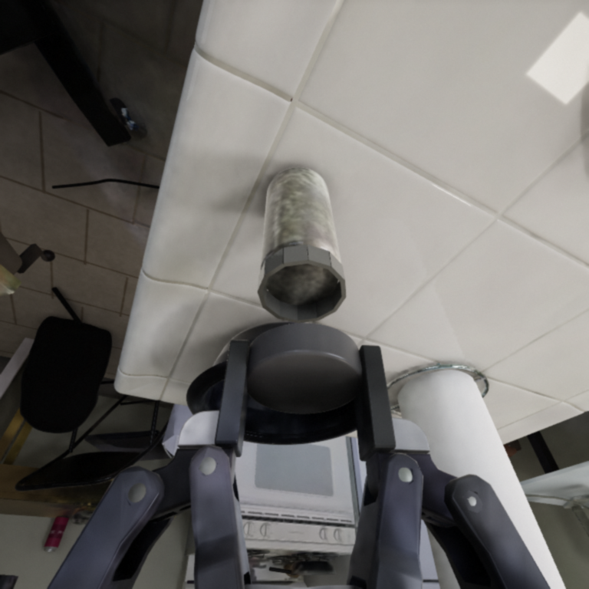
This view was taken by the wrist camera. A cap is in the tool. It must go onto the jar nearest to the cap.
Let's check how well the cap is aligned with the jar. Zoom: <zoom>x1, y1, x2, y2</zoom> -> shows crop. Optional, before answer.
<zoom>210, 260, 420, 470</zoom>
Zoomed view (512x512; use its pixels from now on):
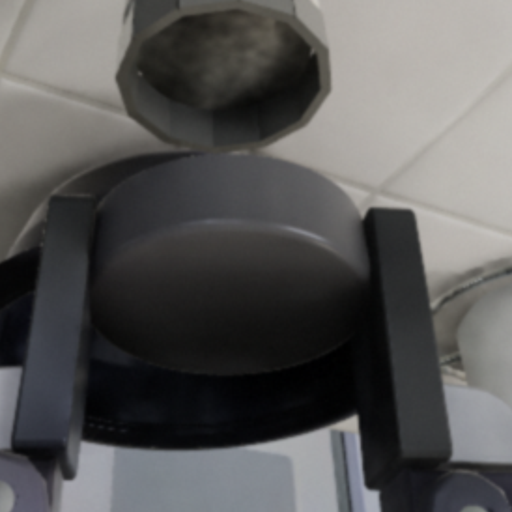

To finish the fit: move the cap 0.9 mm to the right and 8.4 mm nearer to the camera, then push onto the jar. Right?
Yes. It's already straight, so go ahead.
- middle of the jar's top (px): [224, 84]
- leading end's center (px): [226, 240]
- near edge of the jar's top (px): [221, 0]
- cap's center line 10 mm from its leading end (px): [227, 293]
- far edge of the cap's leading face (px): [229, 309]
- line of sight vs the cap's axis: 56°
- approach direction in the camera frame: [-0.02, -0.72, 0.69]
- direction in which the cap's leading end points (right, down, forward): [0.00, -0.71, 0.71]
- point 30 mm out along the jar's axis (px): [230, 222]

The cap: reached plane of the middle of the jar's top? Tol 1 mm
no
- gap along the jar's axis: 27.8 mm
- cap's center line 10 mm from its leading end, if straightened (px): [228, 294]
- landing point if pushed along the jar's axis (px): [221, 115]
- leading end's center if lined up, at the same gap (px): [230, 210]
